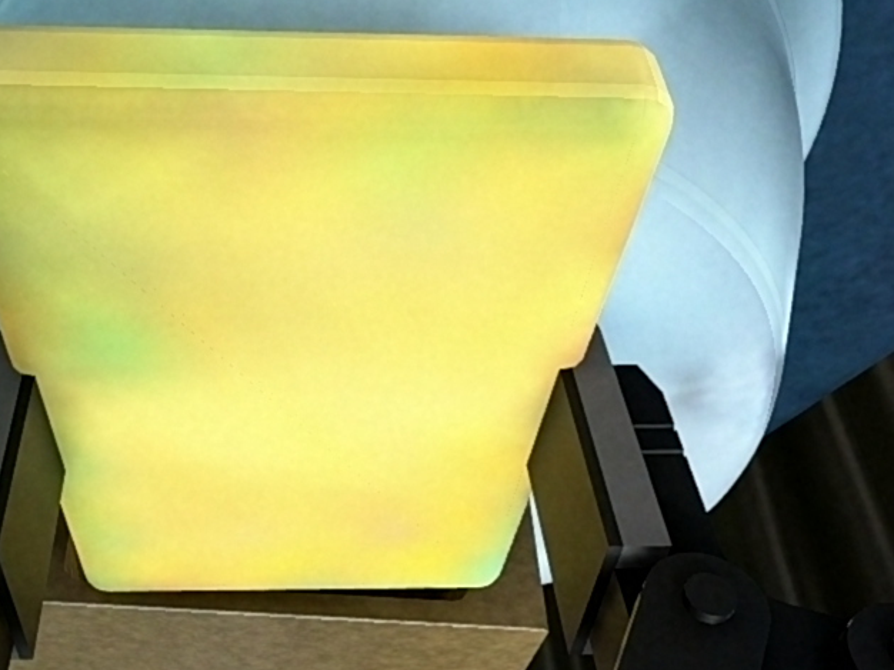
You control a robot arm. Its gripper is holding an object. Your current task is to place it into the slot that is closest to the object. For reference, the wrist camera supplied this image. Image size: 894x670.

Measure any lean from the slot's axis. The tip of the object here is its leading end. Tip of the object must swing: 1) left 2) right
1
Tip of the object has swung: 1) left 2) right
2
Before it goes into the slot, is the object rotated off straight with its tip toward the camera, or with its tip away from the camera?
It's rotated with its tip away from the camera.
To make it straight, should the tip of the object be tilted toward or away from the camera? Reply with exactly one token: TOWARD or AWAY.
TOWARD
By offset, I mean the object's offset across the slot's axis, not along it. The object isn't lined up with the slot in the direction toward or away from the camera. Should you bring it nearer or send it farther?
Farther
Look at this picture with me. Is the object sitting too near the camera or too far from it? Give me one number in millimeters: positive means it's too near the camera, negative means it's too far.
+3 mm
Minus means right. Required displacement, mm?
4 mm
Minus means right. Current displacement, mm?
-4 mm
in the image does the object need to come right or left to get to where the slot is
left
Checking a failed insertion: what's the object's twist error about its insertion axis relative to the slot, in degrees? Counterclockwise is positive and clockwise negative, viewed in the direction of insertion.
2°
